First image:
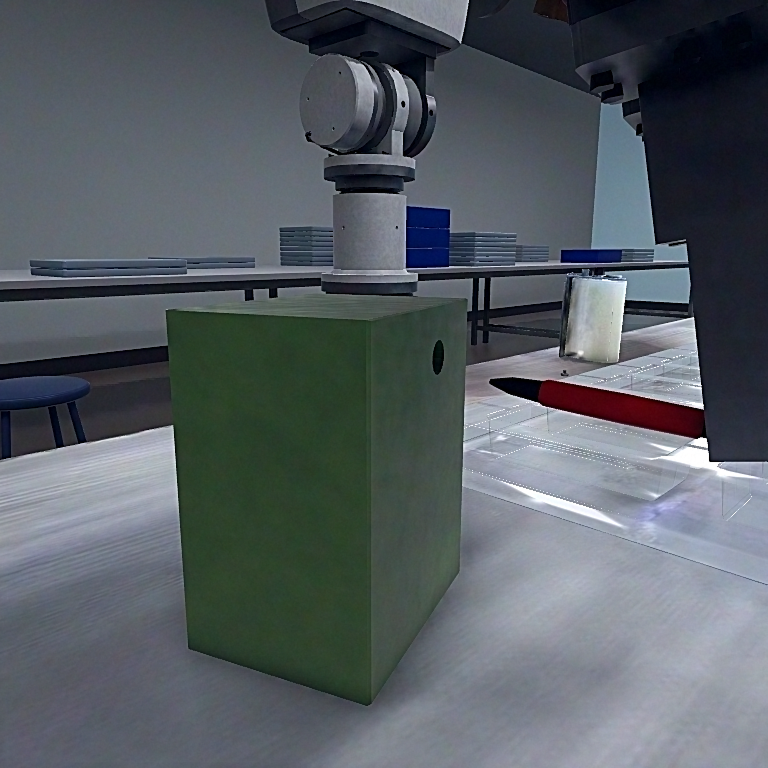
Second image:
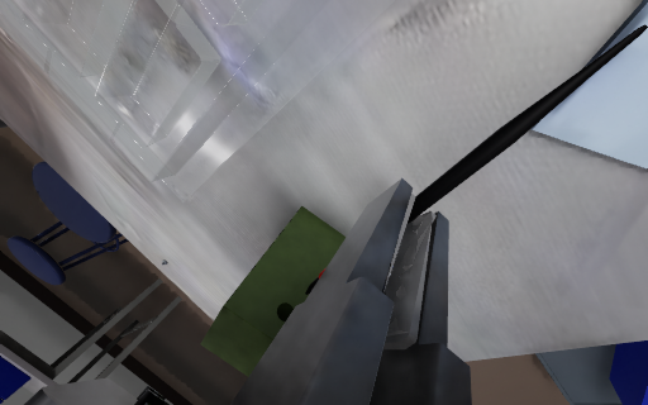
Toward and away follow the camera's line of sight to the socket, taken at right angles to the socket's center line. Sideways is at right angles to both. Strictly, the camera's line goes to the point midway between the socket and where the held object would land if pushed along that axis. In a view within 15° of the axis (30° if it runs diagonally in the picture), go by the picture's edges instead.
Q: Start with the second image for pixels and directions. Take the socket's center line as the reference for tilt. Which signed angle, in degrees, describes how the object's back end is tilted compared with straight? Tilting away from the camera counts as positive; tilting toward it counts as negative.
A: +6.8°
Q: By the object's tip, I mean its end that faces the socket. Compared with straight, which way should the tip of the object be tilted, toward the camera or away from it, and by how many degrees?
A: Away from the camera, 6.8°
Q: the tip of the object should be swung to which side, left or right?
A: right
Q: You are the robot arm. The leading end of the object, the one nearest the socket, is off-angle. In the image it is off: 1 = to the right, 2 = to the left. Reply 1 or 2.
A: 2
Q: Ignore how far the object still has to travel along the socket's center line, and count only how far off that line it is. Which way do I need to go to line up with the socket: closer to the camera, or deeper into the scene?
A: Closer to the camera.
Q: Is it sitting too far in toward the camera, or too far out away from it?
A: Too far out away from it
